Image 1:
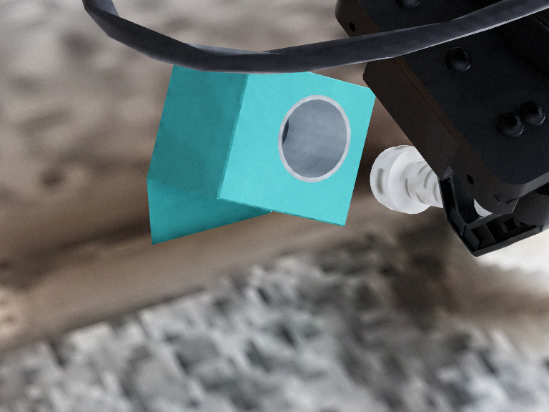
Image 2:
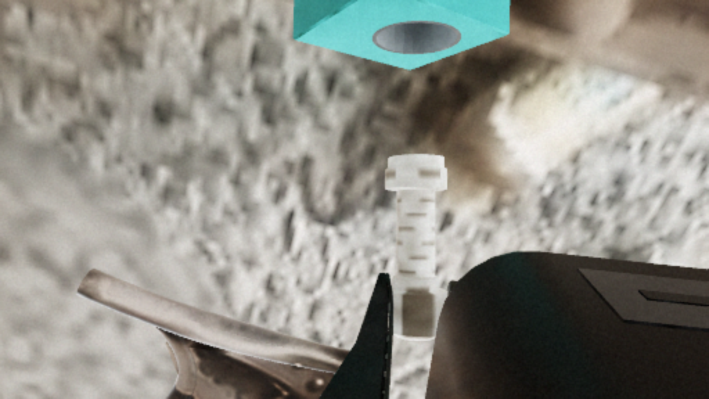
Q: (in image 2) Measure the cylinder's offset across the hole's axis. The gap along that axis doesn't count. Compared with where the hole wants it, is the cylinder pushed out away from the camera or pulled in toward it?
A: Pushed out

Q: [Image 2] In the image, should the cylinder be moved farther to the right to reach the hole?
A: No

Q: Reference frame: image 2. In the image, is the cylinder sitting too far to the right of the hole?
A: Yes
